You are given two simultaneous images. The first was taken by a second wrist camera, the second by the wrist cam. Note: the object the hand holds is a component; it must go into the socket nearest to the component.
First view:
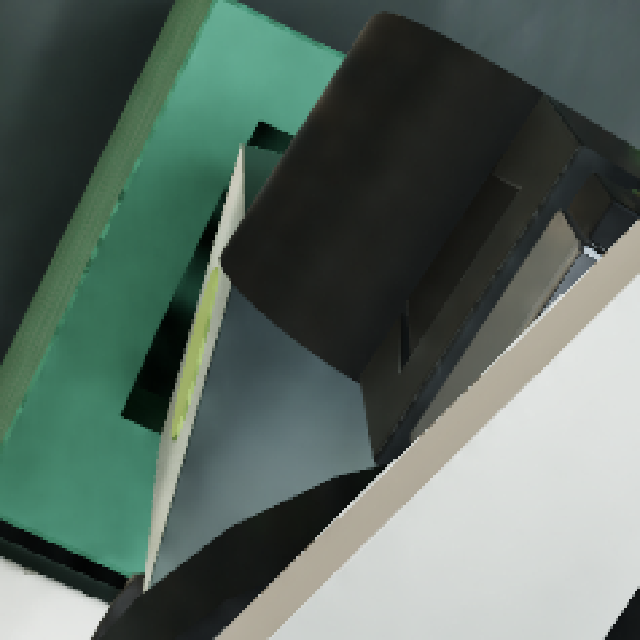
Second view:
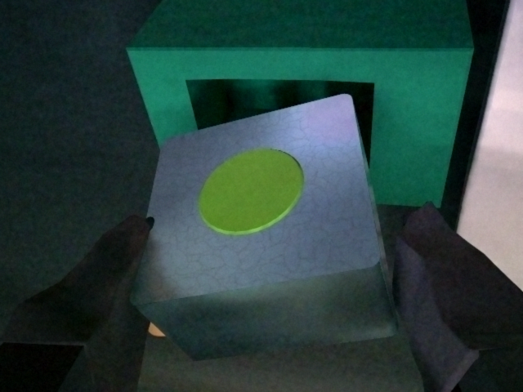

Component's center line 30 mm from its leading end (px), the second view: (269, 281)
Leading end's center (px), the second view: (269, 155)
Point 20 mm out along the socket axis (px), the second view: (261, 190)
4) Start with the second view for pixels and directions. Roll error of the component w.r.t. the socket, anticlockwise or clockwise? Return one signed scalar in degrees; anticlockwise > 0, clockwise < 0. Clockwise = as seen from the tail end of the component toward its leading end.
11
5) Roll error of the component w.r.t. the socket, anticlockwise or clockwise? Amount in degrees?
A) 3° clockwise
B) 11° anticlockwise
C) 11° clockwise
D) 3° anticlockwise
B
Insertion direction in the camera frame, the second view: [0.20, -0.71, 0.67]
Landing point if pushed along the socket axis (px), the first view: (275, 301)
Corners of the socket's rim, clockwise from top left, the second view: (184, 78), (374, 81), (369, 170), (206, 161)
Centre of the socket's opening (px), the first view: (273, 305)
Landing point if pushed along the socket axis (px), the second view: (277, 126)
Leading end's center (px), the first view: (289, 317)
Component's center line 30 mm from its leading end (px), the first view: (299, 423)
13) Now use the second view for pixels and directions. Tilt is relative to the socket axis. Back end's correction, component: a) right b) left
b
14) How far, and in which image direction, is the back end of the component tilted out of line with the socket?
11° to the right
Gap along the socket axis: 10 mm
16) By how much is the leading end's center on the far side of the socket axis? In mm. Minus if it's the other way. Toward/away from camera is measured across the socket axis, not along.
0
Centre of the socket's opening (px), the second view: (280, 126)
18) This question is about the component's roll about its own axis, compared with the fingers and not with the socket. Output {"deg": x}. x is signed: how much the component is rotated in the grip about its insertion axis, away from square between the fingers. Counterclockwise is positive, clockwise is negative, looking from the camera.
{"deg": 16}
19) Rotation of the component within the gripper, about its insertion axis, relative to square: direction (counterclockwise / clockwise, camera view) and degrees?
counterclockwise, 16°
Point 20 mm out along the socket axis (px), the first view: (302, 341)
